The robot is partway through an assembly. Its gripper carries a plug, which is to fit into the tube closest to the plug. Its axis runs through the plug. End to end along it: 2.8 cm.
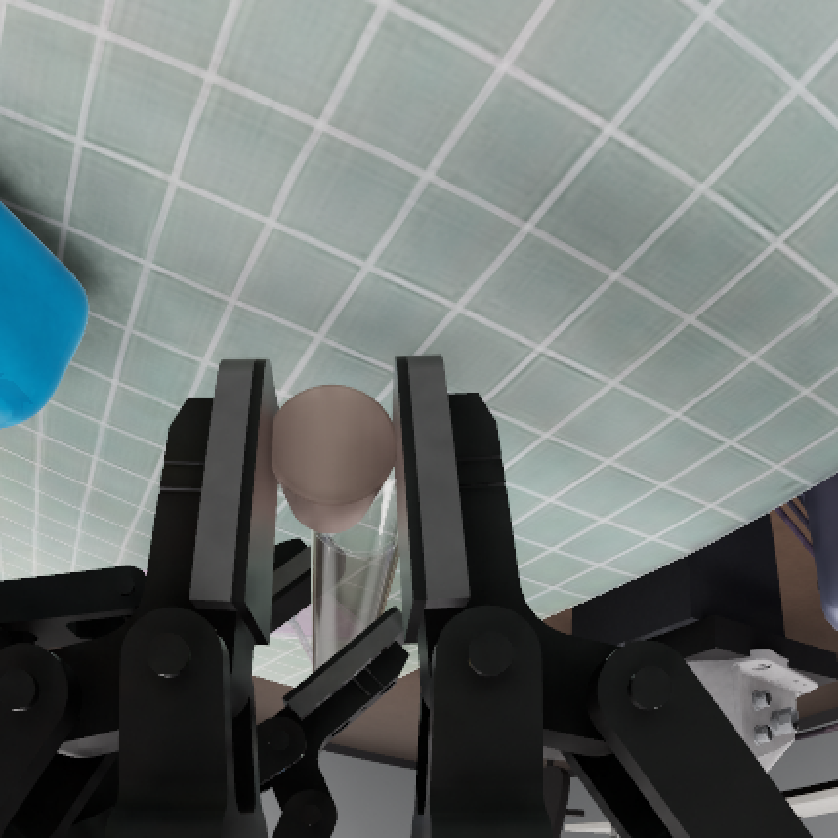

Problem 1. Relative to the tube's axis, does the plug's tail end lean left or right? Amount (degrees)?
right, 1°

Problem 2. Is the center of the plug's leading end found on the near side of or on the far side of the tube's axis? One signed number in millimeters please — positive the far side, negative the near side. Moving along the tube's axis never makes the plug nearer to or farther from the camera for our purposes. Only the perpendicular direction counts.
+0.4

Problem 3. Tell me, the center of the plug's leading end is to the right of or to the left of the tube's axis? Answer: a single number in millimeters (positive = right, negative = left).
-6.1

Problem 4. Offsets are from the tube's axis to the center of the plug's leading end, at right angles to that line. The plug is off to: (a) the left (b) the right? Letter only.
a

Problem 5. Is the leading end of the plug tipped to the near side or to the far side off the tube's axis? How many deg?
far side, 11°

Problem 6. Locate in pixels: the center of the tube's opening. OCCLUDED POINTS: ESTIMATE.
(360, 510)

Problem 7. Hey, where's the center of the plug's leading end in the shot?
(329, 494)

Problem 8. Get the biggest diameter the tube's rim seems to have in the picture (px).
88 px

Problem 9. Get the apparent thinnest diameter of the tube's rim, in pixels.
77 px

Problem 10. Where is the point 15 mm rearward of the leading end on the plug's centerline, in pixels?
(330, 468)

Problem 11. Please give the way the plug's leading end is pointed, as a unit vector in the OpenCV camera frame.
[-0.05, 0.47, 0.88]

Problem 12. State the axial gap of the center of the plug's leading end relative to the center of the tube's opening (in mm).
4.5 mm

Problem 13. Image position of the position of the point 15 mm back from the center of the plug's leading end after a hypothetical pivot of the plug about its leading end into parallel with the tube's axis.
(331, 452)

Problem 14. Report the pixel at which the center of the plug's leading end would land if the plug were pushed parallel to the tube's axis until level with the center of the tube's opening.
(328, 505)
